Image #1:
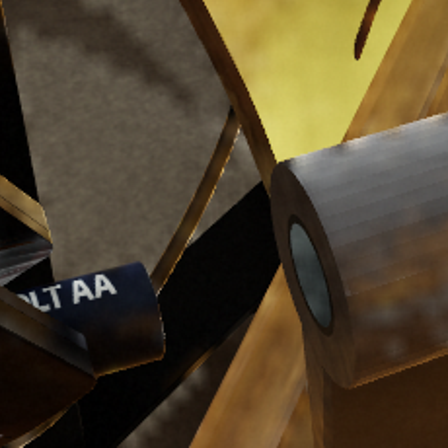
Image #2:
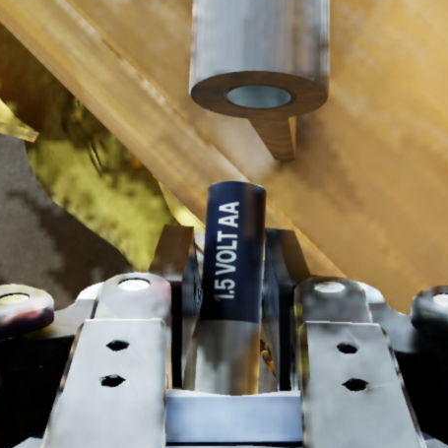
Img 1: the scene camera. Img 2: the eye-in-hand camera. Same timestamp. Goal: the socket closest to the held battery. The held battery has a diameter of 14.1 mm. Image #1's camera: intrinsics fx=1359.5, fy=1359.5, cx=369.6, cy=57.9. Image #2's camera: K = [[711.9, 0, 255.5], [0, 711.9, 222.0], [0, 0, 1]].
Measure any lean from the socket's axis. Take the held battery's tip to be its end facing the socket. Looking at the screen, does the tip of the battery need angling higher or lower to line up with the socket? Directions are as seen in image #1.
Higher
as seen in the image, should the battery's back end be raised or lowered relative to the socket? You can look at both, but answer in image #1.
it should be lowered.
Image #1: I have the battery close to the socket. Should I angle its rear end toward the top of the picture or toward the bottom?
Bottom
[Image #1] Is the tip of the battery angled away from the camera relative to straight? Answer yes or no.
yes
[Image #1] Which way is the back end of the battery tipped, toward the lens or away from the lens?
Toward the lens
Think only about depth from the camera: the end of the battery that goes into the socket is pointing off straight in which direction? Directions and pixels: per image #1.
Away from the camera
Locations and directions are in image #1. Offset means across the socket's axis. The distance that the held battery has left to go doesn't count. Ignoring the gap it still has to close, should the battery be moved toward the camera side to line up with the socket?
Yes
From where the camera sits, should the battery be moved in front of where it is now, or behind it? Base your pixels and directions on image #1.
in front
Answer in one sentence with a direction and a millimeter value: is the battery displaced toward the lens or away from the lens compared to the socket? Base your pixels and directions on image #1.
It is displaced 4.9 mm away from the lens.
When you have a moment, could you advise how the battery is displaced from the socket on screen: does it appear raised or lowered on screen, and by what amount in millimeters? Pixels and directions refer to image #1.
Raised, 2.3 mm
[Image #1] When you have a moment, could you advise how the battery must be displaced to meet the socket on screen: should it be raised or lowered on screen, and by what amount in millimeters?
Lowered, 2.3 mm
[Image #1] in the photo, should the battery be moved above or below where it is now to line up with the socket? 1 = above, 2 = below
2
